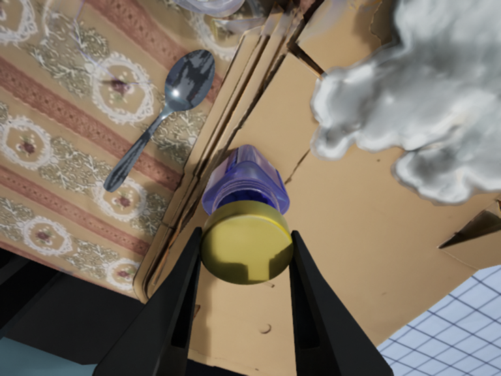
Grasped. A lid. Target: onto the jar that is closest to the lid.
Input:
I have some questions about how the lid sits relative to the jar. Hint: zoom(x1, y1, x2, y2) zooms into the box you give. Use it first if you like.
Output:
zoom(140, 160, 310, 330)
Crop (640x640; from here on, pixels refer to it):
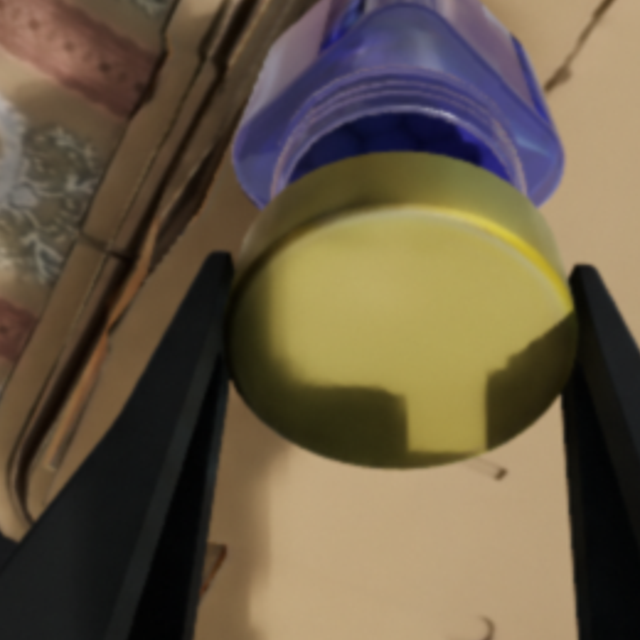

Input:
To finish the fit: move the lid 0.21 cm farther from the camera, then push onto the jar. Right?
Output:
No. Swing the lid's tail end 4° closer to the camera, pivoting on its leading end. Then make that move, and guide it straight on.

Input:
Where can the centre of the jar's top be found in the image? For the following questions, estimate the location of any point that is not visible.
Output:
[398, 219]

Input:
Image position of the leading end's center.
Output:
[400, 288]

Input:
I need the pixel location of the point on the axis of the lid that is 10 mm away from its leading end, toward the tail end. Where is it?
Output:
[400, 328]

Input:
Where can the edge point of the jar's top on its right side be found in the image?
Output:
[526, 219]

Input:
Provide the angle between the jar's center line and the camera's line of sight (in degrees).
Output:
33

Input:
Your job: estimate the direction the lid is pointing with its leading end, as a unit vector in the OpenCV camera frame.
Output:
[-0.02, -0.48, 0.88]

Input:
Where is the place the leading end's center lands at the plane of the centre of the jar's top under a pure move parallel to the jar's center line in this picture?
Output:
[400, 210]

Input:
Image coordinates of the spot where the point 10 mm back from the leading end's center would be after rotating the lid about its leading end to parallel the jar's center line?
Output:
[400, 325]
